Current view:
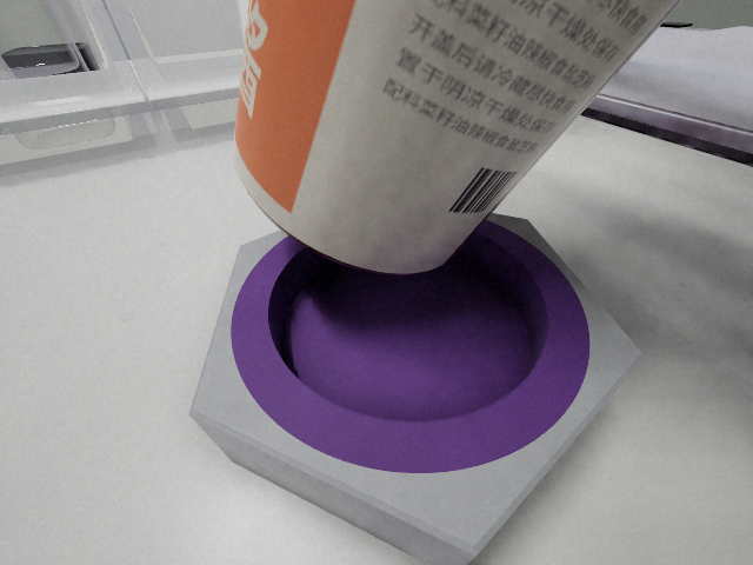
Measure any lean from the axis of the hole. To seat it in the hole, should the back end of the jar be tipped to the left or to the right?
left
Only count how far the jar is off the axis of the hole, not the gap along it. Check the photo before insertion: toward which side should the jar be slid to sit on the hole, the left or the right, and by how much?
The right, 11.9 mm
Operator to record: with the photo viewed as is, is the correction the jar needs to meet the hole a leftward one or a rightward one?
Rightward
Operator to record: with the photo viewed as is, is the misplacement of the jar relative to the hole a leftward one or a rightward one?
Leftward
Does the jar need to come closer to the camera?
Yes.
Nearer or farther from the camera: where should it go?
nearer
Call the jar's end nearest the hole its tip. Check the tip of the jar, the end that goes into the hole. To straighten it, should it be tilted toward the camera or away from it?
Toward the camera
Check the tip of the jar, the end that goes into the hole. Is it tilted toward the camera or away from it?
Away from it
